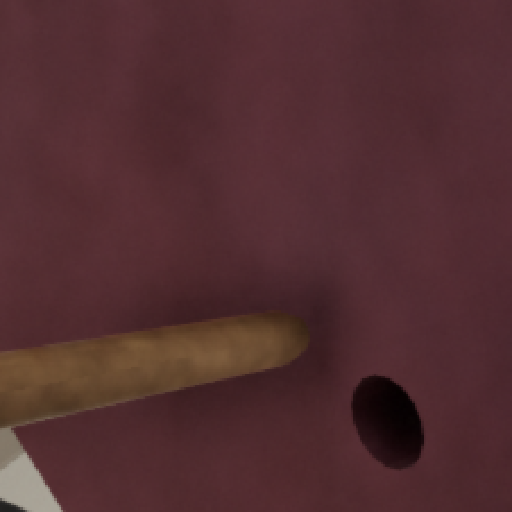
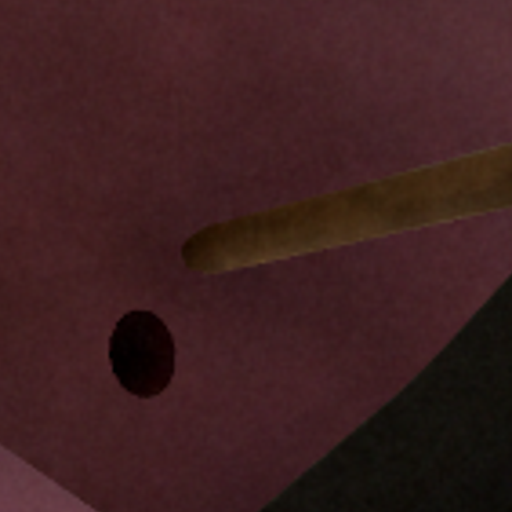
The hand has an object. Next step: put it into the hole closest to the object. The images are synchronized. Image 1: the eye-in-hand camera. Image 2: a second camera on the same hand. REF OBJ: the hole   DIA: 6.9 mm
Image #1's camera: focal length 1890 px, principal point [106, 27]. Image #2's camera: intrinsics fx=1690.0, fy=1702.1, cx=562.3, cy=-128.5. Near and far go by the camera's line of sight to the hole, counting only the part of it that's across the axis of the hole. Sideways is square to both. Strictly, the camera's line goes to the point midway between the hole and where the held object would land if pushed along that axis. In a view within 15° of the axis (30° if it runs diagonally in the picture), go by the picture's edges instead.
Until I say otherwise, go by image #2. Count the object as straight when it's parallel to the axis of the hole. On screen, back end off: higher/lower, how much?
Lower, 3°
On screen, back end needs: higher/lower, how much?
Higher, 3°
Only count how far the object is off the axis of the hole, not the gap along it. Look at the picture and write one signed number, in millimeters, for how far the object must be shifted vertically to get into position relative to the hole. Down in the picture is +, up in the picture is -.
+6 mm
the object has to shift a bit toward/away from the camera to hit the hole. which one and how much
toward, 6 mm
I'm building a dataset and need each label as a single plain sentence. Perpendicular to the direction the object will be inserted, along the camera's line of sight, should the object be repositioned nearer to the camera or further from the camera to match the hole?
It should be repositioned nearer to the camera.
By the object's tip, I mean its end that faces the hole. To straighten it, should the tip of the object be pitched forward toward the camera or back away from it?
The tip should be pitched back away from the camera.
